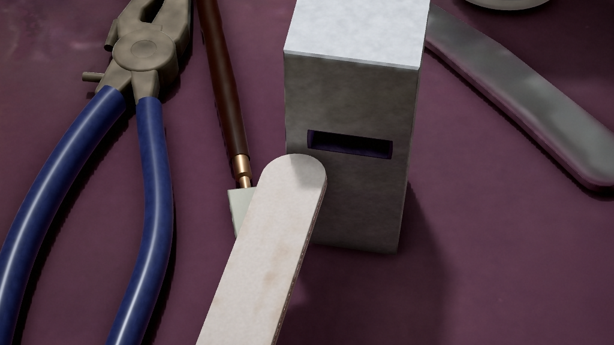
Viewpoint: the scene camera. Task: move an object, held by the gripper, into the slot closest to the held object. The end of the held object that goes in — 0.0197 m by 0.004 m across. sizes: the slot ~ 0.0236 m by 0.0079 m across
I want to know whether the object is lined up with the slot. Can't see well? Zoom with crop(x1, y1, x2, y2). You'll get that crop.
crop(150, 45, 450, 345)
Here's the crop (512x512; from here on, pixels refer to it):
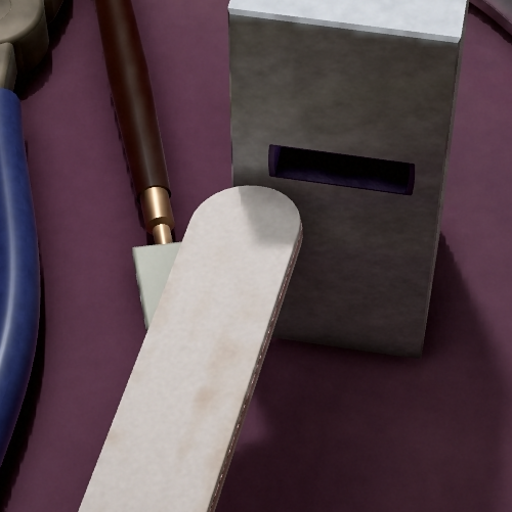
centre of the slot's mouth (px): (341, 170)

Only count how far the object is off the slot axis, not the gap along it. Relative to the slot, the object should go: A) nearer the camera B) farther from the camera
A

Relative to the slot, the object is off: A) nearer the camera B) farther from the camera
B
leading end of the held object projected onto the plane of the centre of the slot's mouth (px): (262, 182)
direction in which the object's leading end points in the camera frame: [0.25, -0.73, 0.64]

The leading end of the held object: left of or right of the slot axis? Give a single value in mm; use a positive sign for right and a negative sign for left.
-13.0
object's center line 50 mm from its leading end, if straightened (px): (203, 430)

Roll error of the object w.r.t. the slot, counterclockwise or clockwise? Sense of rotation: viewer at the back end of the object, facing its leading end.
counterclockwise

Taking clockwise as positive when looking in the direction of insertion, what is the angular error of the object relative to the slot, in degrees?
-8°

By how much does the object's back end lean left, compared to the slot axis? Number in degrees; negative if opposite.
+5

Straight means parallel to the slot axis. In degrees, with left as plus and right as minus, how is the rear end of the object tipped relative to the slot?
+5°
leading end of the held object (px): (259, 192)

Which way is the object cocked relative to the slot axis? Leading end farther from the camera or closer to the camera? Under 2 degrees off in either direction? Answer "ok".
ok

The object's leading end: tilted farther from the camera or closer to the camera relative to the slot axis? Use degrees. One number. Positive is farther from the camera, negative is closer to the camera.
+1
